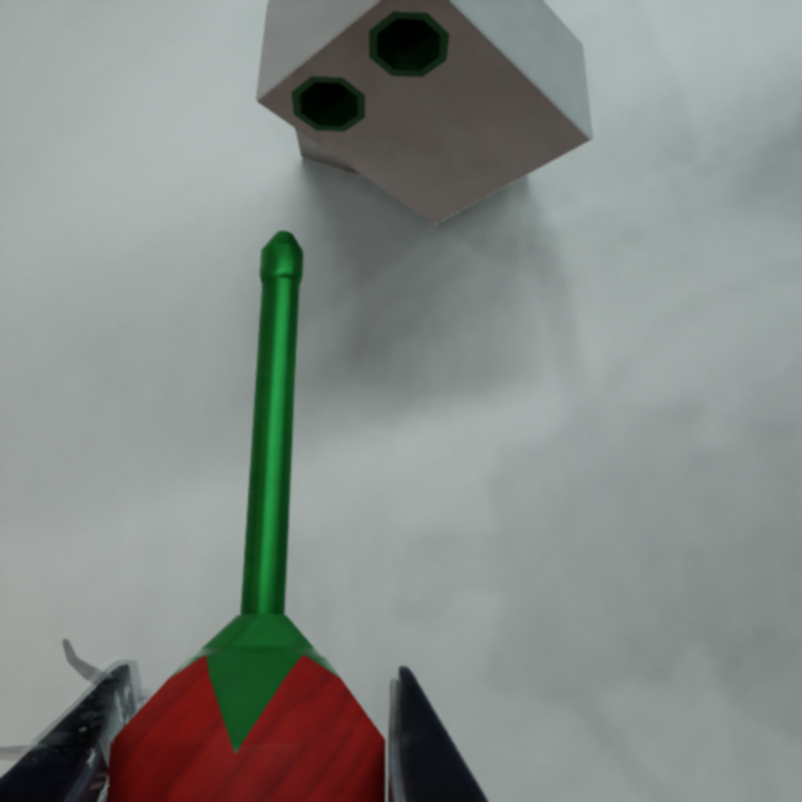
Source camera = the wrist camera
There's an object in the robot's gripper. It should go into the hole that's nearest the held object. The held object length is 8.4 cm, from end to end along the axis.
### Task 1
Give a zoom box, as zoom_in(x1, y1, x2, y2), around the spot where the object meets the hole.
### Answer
zoom_in(10, 0, 480, 470)
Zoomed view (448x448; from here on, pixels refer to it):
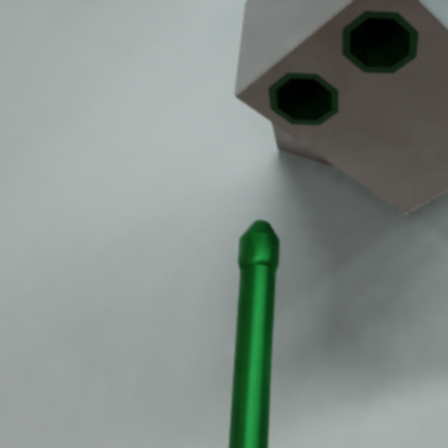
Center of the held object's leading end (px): [261, 223]
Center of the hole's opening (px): [304, 100]
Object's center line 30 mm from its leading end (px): [251, 405]
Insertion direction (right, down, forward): [0.02, -0.91, 0.42]
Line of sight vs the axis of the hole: 45.7°
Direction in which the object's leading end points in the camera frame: [-0.01, -0.93, 0.36]
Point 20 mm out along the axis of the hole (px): [297, 194]
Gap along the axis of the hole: 26.6 mm
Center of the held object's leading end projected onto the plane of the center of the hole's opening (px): [272, 94]
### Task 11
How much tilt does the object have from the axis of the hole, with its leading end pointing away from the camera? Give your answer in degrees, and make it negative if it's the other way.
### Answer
-2.9
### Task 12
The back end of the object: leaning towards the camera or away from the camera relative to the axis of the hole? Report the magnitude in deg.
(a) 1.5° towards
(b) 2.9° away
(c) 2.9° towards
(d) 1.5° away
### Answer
b
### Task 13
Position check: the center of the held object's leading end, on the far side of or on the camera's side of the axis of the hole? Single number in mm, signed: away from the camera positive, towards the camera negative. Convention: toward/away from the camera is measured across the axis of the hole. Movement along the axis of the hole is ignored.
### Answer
-0.4
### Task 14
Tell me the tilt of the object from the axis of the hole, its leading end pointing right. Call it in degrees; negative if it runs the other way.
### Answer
-1.7
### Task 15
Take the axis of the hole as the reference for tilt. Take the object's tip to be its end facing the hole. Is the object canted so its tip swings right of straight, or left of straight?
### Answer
Left
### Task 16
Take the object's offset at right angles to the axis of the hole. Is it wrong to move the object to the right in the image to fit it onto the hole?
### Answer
No
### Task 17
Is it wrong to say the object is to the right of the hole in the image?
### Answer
Yes
